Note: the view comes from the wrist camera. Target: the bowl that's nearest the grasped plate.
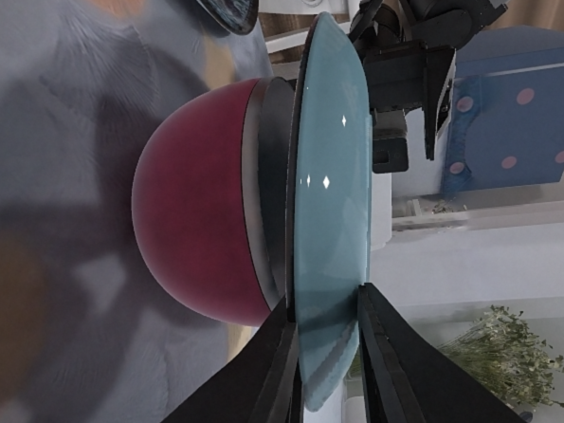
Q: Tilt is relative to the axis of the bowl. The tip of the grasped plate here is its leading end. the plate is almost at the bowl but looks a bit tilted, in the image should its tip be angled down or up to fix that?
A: its tip should be angled down.
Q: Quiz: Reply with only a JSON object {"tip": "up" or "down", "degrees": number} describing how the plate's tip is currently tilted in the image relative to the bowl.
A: {"tip": "up", "degrees": 7}
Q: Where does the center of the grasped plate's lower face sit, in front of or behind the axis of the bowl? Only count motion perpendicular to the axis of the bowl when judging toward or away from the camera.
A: behind
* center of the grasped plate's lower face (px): x=330, y=205
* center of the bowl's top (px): x=302, y=198
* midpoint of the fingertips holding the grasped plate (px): x=331, y=300
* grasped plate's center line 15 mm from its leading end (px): x=357, y=206
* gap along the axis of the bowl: 13.9 mm
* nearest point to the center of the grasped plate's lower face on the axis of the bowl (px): x=327, y=196
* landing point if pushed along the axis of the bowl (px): x=306, y=207
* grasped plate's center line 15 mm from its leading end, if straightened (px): x=357, y=202
